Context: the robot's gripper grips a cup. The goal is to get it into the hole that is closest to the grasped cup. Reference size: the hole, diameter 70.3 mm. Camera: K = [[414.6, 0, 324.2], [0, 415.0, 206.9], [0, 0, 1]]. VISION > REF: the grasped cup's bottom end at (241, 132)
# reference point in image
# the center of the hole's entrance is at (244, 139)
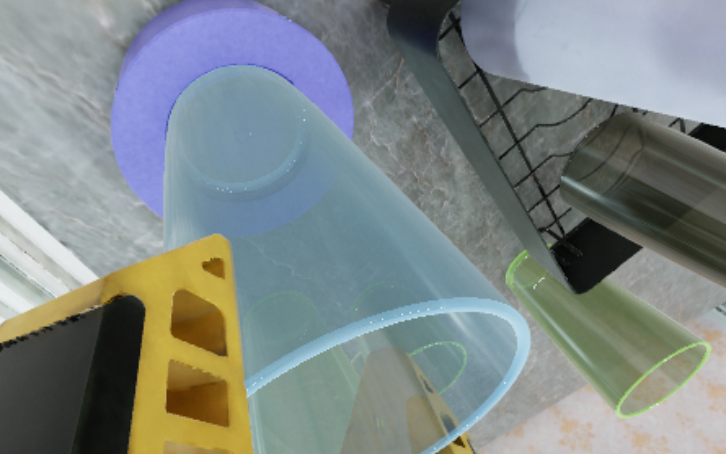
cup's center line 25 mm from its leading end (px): (253, 160)
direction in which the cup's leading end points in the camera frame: [-0.34, -0.60, 0.72]
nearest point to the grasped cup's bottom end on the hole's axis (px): (245, 142)
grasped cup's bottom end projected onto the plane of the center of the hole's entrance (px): (239, 129)
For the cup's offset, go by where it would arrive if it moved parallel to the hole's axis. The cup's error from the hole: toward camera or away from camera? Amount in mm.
Toward camera, 5 mm.
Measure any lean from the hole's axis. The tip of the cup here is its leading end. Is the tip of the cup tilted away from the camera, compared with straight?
No
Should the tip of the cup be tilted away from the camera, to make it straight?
Yes
